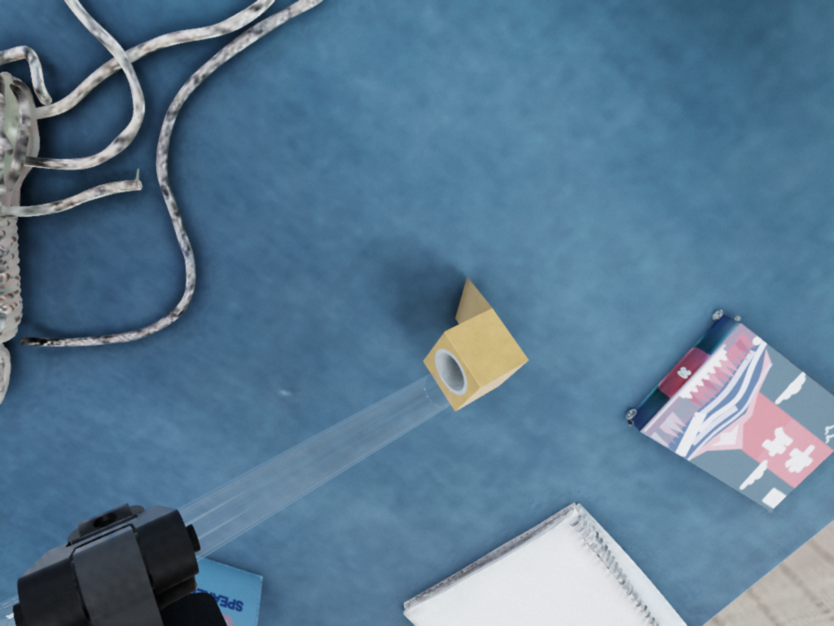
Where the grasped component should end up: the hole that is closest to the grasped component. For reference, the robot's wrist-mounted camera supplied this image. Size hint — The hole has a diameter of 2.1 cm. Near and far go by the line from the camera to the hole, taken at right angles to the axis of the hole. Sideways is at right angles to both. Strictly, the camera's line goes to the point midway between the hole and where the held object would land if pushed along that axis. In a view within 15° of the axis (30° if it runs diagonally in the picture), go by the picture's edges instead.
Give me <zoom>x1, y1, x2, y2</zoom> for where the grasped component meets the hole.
<zoom>270, 290, 480, 500</zoom>
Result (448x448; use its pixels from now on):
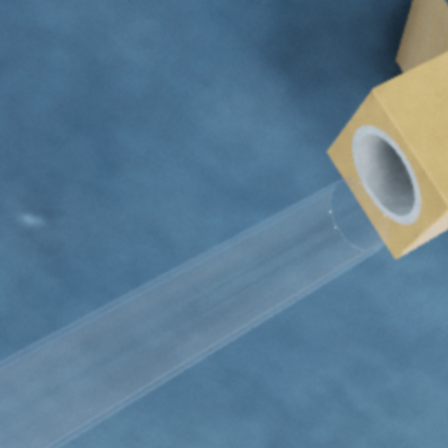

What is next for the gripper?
Swing the grasped component's tail end 14° away from the viewer, pivoting on its leading end. Move the grasped component 5.3 mm toward the top of the picture and 13.1 mm toward the viewer. Then slide it straight in.

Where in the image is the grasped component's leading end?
(358, 215)

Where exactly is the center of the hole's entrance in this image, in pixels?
(385, 175)

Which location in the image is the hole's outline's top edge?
(363, 135)

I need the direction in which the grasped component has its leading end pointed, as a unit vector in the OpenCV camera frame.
[0.69, -0.28, 0.66]

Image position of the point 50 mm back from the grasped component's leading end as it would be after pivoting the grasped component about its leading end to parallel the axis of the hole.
(181, 313)

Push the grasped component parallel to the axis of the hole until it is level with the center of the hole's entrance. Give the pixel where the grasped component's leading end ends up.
(373, 206)

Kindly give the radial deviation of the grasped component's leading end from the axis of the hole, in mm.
14.2 mm

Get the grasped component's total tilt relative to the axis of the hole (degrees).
14°
